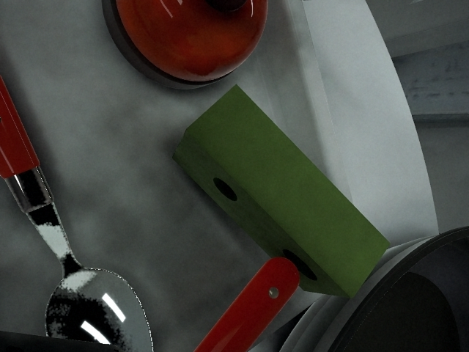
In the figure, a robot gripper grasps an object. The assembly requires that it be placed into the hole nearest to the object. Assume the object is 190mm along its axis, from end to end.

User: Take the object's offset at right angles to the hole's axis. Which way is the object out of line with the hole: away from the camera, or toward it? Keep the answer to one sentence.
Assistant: It is out of line away from the camera.
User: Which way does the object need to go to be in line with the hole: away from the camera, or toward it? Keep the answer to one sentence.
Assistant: It needs to go toward the camera.
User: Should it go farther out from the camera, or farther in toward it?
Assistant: Farther in toward the camera, 4 mm.
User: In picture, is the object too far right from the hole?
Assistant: No
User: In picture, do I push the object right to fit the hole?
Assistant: Yes
